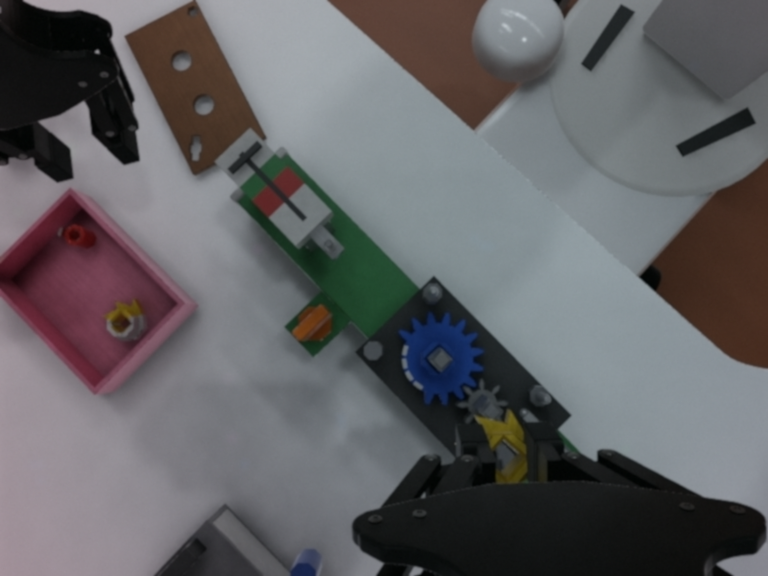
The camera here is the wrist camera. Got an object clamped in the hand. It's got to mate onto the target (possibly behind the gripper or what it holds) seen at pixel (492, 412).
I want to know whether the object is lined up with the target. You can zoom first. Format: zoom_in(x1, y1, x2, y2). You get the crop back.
zoom_in(430, 370, 590, 530)
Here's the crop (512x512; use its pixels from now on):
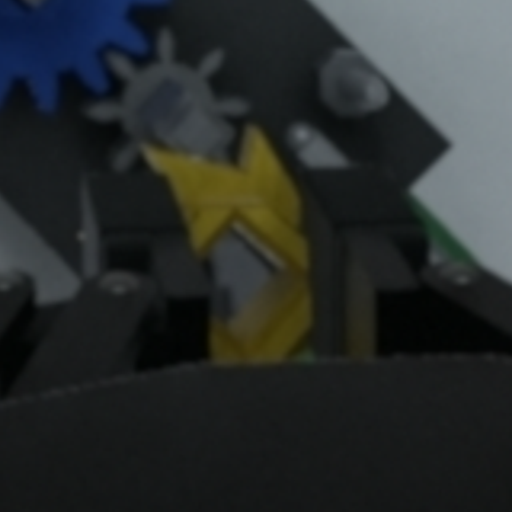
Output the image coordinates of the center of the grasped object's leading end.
(220, 268)
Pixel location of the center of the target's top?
(199, 135)
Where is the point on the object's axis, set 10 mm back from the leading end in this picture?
(235, 279)
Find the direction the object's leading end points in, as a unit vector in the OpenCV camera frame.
[0.04, 0.15, 0.99]
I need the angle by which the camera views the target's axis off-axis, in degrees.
10
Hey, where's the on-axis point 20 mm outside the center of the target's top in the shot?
(221, 153)
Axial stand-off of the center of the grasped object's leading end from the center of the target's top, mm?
Unclear from nearly end-on: probably 58 to 88 mm. A look from the side would settle it.
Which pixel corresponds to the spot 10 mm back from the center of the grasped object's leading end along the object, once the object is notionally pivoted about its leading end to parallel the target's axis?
(235, 285)
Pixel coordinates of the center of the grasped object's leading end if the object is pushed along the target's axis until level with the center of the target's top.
(151, 183)
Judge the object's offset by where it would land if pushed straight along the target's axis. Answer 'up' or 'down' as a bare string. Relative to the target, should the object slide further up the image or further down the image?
up
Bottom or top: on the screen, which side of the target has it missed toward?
bottom
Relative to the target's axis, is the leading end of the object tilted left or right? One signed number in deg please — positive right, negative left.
0
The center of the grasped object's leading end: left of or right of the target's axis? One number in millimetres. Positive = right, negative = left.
-7.0
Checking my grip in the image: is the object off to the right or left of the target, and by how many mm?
Left, 7.0 mm
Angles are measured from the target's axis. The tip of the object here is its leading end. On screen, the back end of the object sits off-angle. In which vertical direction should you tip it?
Down
